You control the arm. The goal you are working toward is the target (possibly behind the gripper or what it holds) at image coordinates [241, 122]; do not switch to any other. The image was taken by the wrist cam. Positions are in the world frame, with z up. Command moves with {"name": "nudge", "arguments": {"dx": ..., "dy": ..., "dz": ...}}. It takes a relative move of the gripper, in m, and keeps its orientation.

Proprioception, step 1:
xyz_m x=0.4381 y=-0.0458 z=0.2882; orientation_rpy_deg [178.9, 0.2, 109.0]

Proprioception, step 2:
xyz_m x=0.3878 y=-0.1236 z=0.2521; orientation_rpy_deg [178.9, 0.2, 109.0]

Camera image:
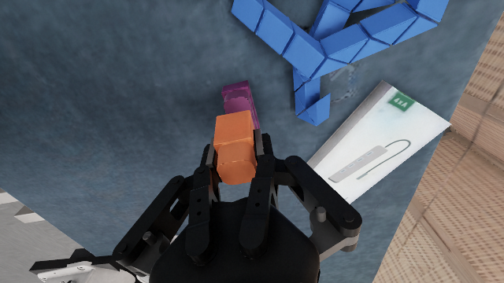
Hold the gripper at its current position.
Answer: {"name": "nudge", "arguments": {"dx": 0.0000, "dy": 0.0000, "dz": 0.0000}}
